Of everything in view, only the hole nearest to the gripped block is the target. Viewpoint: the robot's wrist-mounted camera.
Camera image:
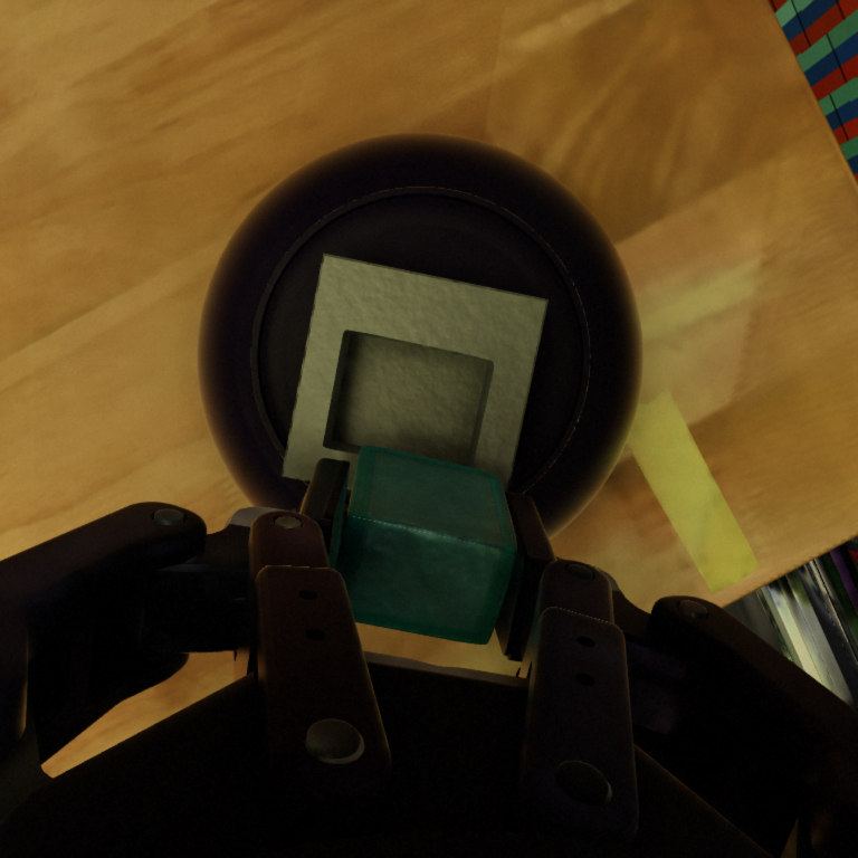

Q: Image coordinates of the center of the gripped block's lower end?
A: (419,504)
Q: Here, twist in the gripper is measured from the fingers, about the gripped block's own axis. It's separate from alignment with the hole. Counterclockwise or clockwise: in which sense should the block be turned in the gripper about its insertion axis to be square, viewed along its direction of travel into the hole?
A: Counterclockwise
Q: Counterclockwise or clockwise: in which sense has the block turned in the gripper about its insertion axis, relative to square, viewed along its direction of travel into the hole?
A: Clockwise
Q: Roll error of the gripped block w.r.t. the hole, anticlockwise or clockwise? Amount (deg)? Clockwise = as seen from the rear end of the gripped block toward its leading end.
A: clockwise, 2°
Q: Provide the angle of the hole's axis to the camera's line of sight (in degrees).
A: 3°
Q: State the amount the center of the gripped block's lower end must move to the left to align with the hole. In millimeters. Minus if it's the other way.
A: 2.8
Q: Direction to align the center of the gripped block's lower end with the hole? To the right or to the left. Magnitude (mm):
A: left, 2.8 mm
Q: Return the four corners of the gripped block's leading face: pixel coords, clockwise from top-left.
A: (362,442), (500,471), (473,563), (340,537)
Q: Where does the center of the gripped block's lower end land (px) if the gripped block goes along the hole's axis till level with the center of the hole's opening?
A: (419,493)
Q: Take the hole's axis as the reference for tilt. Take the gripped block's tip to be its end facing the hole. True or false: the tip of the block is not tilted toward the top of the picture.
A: False
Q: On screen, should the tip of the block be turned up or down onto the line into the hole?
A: down
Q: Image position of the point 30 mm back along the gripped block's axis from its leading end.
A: (421,570)
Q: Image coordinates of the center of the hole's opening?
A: (408,403)
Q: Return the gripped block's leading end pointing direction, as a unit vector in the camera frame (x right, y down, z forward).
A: [-0.02, -0.34, 0.94]
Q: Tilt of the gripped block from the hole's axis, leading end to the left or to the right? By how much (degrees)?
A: left, 1°
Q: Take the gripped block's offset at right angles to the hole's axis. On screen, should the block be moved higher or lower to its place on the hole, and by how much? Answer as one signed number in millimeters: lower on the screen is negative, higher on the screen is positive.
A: +23.2 mm
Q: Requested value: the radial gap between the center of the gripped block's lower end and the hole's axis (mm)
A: 23.4 mm
